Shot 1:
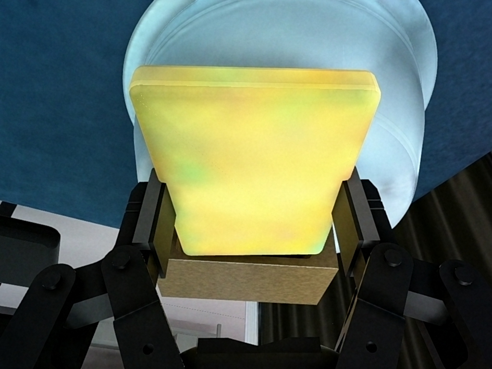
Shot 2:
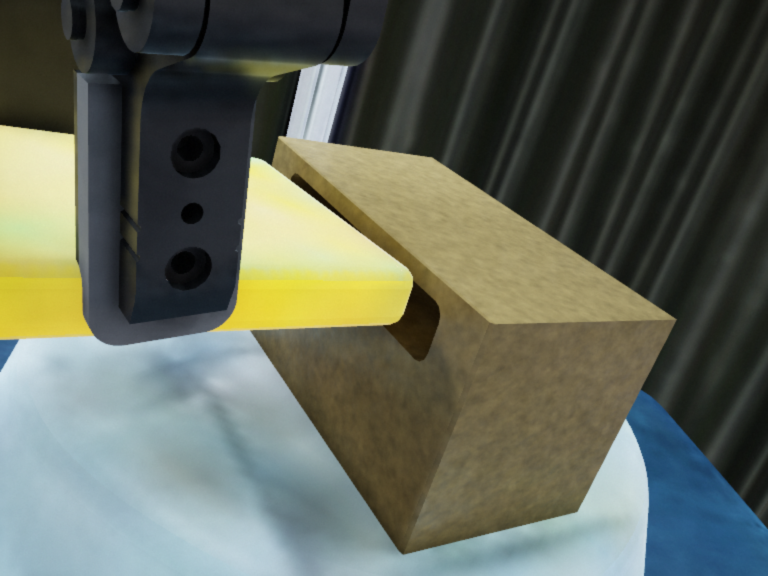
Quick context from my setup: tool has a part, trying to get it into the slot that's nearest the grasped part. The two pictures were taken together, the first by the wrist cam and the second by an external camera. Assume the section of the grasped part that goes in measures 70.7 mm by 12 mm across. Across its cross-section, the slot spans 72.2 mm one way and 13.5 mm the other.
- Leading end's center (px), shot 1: (252, 246)
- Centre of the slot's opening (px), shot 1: (244, 243)
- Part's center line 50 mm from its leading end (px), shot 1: (253, 190)
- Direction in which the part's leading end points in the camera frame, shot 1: [0.00, 0.60, 0.80]
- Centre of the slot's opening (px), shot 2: (348, 254)
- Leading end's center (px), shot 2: (326, 231)
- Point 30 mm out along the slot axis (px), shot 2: (225, 249)
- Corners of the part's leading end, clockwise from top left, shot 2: (267, 159), (421, 275), (404, 325), (257, 199)
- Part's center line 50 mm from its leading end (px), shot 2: (102, 216)
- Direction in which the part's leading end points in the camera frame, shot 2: [0.79, 0.01, 0.62]
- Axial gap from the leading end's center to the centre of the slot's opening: 4.9 mm
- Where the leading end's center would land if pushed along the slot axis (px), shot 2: (345, 232)
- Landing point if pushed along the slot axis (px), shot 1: (251, 250)
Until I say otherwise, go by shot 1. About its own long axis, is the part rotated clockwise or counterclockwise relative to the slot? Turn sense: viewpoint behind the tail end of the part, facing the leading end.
Counterclockwise
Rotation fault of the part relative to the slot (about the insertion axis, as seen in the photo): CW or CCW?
CCW
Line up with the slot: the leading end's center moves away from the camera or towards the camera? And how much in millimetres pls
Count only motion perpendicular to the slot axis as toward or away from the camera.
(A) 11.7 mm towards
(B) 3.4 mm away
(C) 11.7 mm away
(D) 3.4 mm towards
B
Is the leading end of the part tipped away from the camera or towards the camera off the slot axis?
Away
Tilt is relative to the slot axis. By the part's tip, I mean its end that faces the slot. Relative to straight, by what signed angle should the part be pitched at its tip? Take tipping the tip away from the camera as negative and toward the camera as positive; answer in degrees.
+2.0°
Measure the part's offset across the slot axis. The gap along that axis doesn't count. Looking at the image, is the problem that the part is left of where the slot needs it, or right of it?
It's right of it.
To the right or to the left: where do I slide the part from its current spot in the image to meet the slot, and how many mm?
To the left, 4.2 mm
